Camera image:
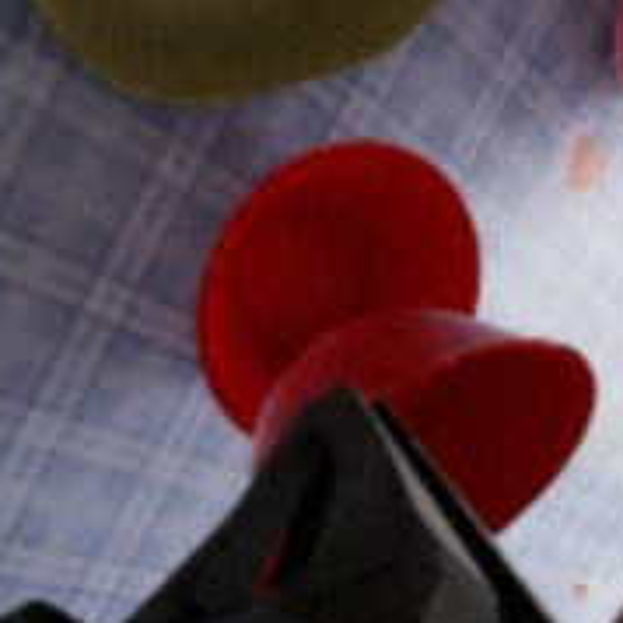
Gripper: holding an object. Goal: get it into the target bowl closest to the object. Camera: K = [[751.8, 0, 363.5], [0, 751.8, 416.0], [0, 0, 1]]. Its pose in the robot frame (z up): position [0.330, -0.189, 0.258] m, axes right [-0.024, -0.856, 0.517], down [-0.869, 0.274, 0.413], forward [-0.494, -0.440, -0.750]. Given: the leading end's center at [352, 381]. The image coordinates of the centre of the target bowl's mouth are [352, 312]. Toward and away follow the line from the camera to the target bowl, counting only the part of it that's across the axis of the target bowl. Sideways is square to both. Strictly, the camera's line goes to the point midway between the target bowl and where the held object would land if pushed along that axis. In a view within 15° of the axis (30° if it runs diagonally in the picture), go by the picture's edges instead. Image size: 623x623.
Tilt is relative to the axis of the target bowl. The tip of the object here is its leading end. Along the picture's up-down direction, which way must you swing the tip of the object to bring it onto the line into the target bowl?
Downward
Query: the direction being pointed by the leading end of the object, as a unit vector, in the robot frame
[0.34, -0.03, -0.94]
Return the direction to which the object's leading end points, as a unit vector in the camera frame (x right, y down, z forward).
[-0.47, -0.69, 0.55]
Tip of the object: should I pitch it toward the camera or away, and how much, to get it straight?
Away, 13°
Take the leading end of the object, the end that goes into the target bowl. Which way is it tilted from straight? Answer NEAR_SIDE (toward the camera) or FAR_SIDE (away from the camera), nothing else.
NEAR_SIDE
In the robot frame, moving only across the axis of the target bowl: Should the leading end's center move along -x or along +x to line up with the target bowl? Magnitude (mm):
10.4 mm +x
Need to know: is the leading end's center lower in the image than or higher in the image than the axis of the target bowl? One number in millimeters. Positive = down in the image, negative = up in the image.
18.9
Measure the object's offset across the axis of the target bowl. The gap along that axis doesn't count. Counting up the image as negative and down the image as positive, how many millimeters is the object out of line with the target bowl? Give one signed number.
+18.9 mm
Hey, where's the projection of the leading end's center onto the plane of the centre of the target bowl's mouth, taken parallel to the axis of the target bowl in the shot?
[311, 351]
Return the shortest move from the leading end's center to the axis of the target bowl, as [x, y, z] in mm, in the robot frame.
[10.4, -16.7, 0.0]
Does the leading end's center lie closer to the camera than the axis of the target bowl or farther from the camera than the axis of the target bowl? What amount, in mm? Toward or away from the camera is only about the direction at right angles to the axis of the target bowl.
5.3 mm closer
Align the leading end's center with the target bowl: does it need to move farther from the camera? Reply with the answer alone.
Yes
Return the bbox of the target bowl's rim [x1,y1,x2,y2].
[201, 146, 477, 454]
